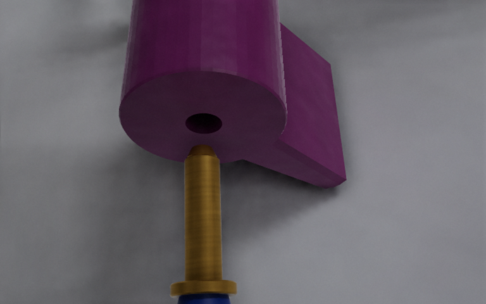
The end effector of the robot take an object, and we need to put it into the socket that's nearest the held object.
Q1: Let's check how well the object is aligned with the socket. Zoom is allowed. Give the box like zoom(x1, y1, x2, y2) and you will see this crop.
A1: zoom(90, 80, 300, 290)
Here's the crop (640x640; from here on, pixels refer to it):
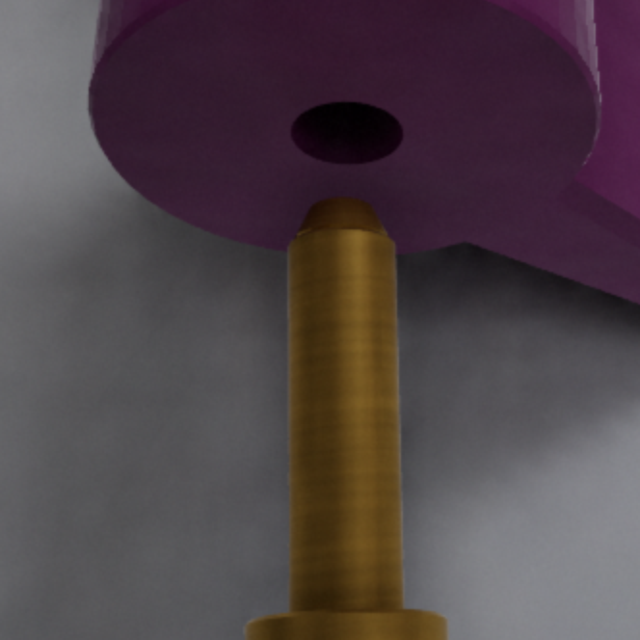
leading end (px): (341, 205)
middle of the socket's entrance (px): (347, 134)
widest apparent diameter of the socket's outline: 112 px
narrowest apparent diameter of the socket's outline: 62 px
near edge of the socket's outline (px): (348, 101)
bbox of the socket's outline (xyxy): [290, 102, 402, 164]
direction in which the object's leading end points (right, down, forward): [-0.04, -0.94, 0.34]
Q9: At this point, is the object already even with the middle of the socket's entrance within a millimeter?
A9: no
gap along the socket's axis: 6.4 mm
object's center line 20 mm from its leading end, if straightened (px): (335, 453)
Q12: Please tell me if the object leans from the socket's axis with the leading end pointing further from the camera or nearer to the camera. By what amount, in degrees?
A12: nearer, 11 degrees
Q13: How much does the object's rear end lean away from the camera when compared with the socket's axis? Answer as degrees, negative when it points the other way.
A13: +11
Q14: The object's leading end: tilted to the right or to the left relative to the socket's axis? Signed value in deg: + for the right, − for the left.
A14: -2
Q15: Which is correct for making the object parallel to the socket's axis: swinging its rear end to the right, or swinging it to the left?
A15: left
